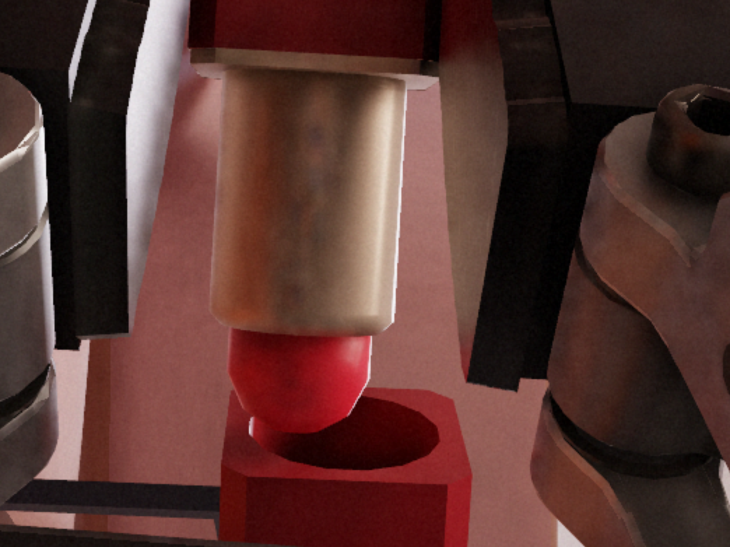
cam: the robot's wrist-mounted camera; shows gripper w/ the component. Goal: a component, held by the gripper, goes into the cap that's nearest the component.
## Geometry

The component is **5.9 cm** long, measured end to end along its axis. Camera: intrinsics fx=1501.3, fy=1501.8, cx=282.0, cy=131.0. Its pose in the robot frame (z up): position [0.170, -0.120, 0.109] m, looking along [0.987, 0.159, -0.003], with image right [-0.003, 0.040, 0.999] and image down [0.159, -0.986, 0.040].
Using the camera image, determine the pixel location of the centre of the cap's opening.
(344, 429)
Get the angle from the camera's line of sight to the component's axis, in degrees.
80.6°
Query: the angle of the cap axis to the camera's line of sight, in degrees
67.2°
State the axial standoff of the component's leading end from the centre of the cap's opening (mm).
2.0 mm
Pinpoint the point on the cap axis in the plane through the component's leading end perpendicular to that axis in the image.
(345, 408)
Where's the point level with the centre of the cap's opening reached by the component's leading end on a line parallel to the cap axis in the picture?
(294, 450)
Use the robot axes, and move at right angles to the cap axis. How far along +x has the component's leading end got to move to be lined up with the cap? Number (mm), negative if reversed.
4.5
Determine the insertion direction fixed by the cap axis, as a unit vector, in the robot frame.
[0.36, -0.93, 0.00]
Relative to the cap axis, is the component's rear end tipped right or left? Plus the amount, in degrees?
Right, 0.6°
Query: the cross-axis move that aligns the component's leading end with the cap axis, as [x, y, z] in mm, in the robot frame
[4.5, 1.7, 4.4]
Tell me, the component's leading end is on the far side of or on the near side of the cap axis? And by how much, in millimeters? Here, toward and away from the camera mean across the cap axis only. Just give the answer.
Near side, 5.0 mm
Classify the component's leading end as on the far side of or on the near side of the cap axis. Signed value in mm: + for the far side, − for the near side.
-5.0
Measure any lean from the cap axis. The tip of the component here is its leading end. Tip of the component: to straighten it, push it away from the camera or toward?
Away
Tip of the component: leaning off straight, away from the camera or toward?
Toward
